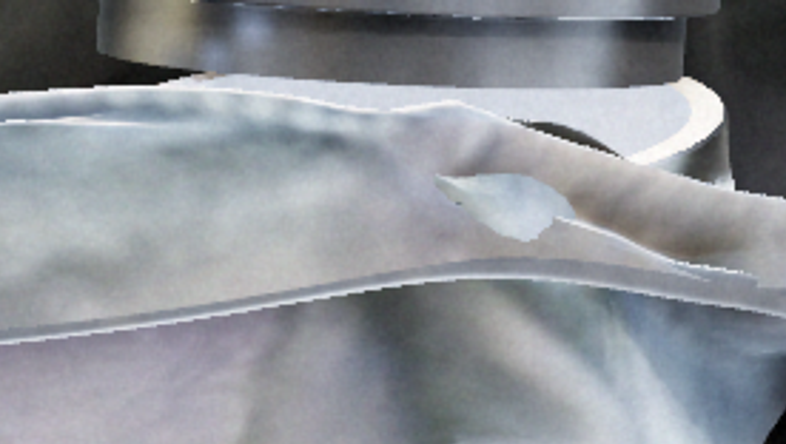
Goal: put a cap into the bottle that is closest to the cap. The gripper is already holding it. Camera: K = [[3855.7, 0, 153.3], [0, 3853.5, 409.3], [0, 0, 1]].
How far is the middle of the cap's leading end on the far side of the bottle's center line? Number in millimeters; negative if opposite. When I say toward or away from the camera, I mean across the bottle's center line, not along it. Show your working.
Leading end at (388, 62), bottle at (396, 120)
Gap along the axis ≈ 7.0 mm
Pushed straight in, it lands at (391, 119)
Its miss has a component of 1.3 px away from the camera
Scale that way ≈ 1.96 px/mm
Offset = 1.3 / 1.96 = 0.7 mm
Final answer: 0.7
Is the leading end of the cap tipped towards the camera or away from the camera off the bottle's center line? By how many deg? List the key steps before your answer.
If it were straight, the cap would be seen about 77° from end-on
It's seen about 86° from end-on
Its upper end leans 86 - 77 = 9° away from the camera, so its leading end points towards the camera
Final answer: 9° towards
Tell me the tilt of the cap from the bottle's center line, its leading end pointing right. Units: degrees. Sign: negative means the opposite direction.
-6
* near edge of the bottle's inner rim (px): (399, 195)
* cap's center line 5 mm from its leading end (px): (390, 20)
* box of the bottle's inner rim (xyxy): [103, 55, 692, 196]
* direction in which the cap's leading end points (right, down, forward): [-0.04, 0.99, 0.16]
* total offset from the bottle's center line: 0.9 mm
